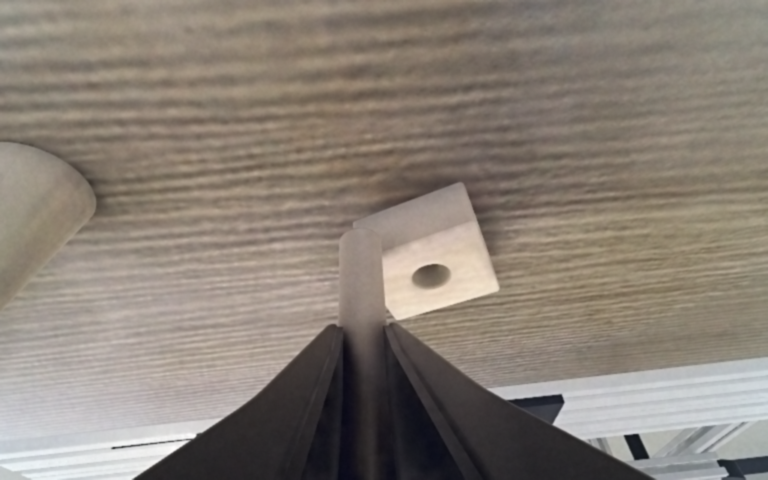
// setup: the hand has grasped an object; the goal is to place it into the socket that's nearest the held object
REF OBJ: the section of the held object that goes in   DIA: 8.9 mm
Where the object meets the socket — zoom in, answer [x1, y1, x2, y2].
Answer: [170, 130, 490, 450]
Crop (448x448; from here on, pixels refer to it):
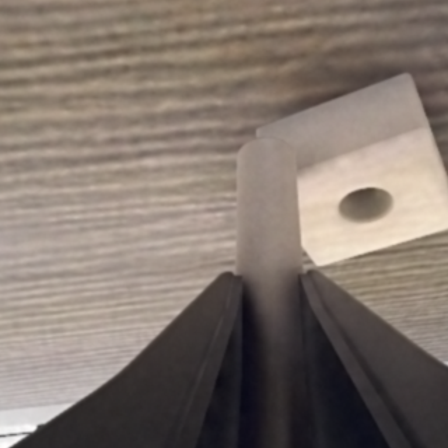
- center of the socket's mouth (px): (366, 207)
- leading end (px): (266, 155)
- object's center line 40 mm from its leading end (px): (270, 425)
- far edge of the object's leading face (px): (270, 173)
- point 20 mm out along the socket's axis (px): (386, 306)
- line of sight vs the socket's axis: 52 degrees
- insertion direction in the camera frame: [-0.08, -0.72, 0.69]
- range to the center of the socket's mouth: 11.1 cm
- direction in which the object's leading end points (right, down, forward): [-0.05, -0.73, 0.68]
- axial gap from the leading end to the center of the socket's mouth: 3.2 mm
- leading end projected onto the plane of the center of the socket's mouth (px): (265, 140)
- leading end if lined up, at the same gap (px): (369, 221)
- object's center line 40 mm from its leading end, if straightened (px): (282, 422)
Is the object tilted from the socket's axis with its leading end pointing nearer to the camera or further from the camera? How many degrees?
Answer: 0 degrees
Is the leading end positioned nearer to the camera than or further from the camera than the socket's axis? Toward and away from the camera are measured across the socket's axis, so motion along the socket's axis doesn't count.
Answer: nearer
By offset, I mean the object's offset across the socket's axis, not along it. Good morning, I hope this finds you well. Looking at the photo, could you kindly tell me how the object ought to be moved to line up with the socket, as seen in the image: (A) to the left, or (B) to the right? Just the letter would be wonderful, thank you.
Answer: B
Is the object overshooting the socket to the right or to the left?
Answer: left
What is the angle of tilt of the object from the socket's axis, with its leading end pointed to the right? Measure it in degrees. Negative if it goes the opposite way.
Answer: 2
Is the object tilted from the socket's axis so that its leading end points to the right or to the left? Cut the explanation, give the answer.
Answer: right
